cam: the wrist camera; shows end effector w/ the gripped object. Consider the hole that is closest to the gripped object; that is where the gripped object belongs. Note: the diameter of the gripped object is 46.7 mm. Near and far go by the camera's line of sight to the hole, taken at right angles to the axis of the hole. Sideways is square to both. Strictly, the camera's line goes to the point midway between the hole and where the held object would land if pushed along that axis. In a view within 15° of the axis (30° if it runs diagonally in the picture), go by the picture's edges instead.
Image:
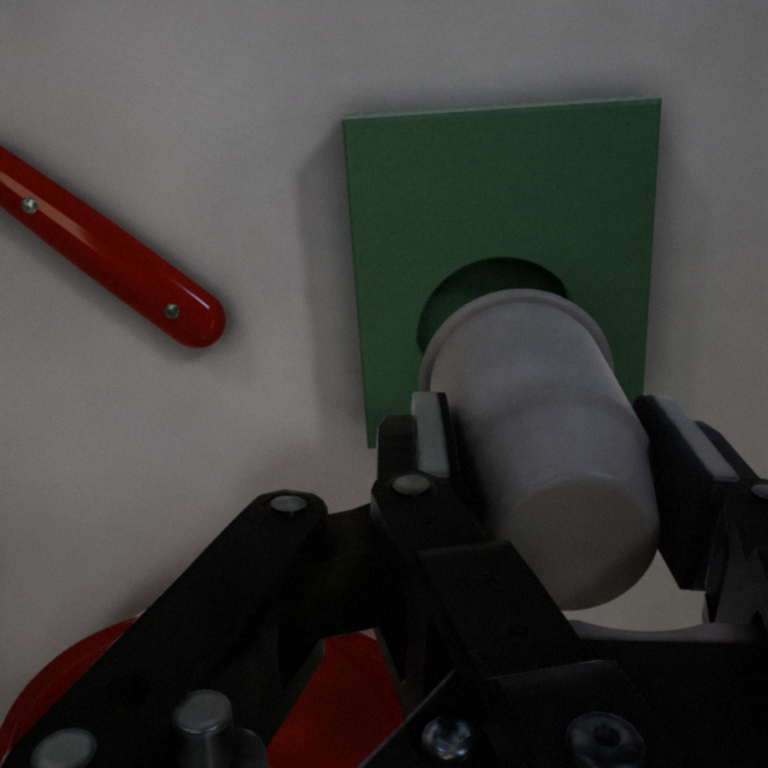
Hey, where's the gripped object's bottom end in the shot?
[514, 378]
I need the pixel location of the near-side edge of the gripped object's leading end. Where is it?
[480, 295]
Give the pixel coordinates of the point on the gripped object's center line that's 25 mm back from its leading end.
[530, 423]
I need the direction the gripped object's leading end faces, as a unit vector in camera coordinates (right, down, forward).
[0.01, -0.39, 0.92]
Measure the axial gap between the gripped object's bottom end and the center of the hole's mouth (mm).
49.2 mm
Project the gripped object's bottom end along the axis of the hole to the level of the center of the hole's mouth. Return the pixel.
[489, 316]
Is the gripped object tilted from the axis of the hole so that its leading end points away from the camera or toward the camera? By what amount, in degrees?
0°
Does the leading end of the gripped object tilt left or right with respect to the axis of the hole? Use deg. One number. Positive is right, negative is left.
1
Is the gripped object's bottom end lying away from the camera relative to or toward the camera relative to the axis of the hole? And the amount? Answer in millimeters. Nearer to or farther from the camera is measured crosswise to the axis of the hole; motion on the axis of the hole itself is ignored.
toward, 7.4 mm
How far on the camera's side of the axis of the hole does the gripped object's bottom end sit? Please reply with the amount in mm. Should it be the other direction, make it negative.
7.4
